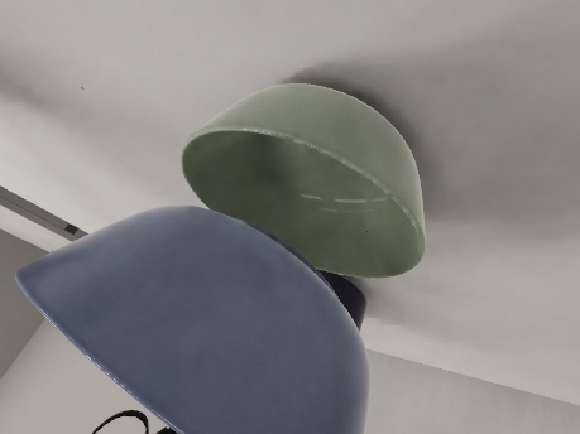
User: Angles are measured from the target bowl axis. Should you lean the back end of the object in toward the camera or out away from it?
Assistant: away

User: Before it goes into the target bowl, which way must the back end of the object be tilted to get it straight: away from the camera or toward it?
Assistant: The back end must be tilted 3° away from the camera.

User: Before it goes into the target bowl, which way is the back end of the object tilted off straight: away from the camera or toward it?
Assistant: The back end is tilted 3° toward the camera.

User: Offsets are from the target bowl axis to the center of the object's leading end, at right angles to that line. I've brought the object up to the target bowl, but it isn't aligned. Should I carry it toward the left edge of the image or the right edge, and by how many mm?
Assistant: The left edge, 1.8 mm

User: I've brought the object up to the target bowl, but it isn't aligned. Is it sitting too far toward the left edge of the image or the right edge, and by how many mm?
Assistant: The right edge, 1.8 mm

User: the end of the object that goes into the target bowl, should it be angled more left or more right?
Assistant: left

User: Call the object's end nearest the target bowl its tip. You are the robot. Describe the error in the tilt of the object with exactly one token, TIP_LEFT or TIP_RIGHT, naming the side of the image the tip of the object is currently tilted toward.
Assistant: TIP_RIGHT

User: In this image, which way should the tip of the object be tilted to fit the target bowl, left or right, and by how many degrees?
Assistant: Left, 13 degrees

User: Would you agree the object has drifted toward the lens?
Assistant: Yes

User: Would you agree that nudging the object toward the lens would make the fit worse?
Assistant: Yes
